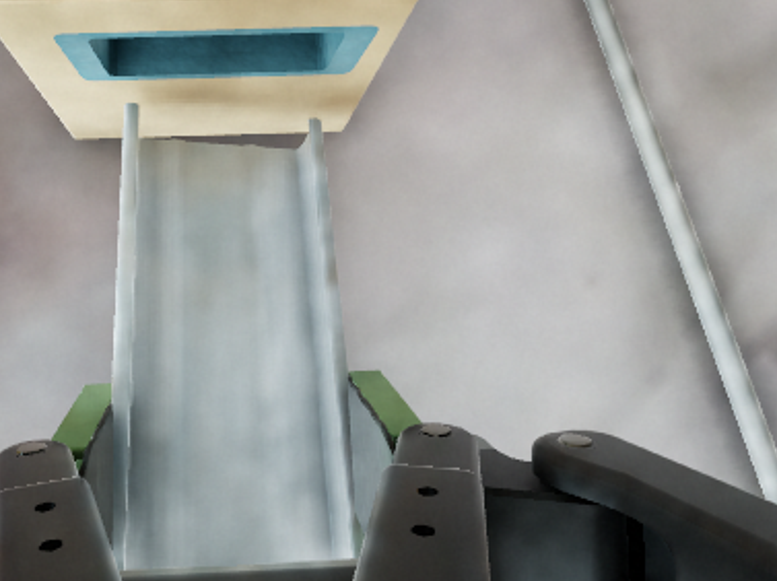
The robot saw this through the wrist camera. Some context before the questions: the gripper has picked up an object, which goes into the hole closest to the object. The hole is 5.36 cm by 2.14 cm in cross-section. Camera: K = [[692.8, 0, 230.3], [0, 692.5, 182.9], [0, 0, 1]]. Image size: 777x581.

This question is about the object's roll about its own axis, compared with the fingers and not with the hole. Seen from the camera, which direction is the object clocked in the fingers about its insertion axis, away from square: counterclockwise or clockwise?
clockwise
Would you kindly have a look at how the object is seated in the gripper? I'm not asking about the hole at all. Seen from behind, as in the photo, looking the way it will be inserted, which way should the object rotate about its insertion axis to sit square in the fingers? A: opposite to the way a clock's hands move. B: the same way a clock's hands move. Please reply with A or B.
A
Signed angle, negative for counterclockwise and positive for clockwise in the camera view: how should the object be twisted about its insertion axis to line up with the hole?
-11°
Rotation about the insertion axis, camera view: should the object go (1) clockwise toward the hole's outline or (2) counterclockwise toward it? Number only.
2
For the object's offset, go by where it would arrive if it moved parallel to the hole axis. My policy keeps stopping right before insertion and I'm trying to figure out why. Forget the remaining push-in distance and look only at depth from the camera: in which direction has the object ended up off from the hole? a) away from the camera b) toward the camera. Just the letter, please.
a
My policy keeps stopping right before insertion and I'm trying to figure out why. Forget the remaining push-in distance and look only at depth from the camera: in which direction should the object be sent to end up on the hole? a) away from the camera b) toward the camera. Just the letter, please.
b
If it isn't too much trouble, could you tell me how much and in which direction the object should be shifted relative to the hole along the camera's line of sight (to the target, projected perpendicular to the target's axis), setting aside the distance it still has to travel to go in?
24.1 mm toward the camera
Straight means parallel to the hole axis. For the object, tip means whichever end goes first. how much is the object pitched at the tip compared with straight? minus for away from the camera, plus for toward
-14°
